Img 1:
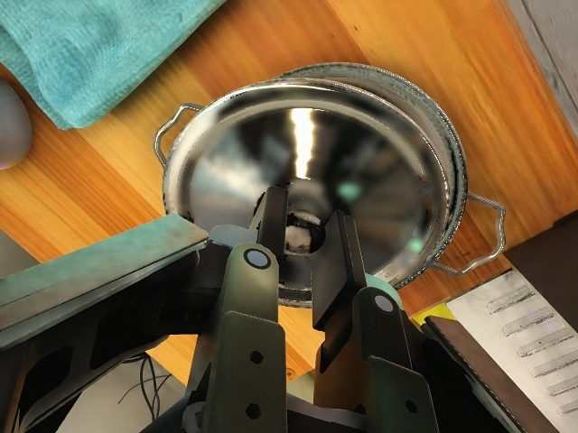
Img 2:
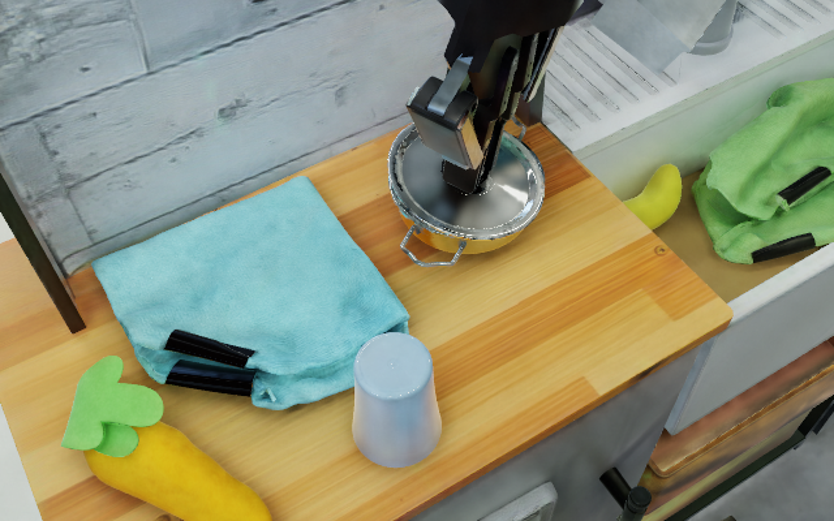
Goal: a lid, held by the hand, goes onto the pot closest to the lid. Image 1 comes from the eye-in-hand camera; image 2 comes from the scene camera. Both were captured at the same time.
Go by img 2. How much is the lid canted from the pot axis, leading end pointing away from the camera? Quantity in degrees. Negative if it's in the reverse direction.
+2
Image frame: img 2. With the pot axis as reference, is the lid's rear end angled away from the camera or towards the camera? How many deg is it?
Towards, 2°
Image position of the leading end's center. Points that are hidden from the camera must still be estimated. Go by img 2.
(465, 177)
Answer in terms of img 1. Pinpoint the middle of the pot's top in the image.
(332, 201)
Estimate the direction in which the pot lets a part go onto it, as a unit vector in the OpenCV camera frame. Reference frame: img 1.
[0.08, -0.43, 0.90]
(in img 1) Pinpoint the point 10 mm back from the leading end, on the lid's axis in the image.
(299, 232)
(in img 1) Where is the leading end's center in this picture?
(302, 213)
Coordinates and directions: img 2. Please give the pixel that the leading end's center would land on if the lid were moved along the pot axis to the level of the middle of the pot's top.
(465, 189)
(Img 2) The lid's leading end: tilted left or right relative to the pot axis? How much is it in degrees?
Left, 13°
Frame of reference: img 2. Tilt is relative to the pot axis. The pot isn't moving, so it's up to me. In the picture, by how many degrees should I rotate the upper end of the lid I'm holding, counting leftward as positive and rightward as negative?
13°
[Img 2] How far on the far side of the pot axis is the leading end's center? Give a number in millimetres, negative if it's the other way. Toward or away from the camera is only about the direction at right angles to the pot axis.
-11.2
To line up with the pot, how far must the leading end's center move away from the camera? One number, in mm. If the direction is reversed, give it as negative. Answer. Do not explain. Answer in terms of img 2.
+11.2
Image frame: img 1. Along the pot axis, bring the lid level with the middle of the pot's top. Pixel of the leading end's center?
(303, 201)
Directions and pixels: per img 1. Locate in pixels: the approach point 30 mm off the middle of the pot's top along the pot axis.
(334, 239)
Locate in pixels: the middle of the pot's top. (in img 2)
(466, 176)
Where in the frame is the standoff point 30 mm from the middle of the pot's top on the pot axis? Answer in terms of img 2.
(468, 142)
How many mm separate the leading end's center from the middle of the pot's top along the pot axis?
11.4 mm
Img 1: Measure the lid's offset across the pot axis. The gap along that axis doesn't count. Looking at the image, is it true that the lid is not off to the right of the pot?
Yes
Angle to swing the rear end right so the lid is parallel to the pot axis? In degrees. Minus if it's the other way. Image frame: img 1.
+1
